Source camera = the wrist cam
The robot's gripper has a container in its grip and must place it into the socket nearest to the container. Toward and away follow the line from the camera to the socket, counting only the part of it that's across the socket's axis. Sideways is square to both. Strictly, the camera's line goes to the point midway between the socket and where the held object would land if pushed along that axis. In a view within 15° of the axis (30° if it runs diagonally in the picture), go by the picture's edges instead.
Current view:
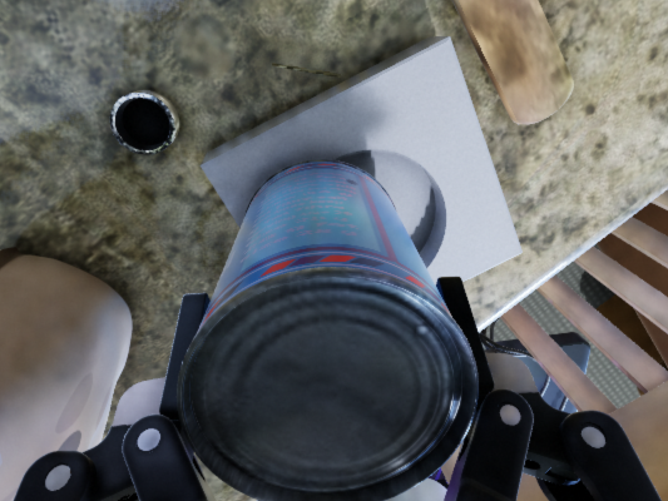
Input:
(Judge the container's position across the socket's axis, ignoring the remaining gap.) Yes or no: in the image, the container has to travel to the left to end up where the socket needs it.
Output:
No
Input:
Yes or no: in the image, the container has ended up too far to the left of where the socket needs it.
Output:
Yes
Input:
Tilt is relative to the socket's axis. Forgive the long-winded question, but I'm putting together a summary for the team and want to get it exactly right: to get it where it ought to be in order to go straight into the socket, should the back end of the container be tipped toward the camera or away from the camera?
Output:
Away
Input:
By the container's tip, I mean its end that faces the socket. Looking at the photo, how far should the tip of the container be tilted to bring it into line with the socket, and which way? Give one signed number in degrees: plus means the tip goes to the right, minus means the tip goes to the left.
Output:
-4°
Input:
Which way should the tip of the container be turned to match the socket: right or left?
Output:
Left
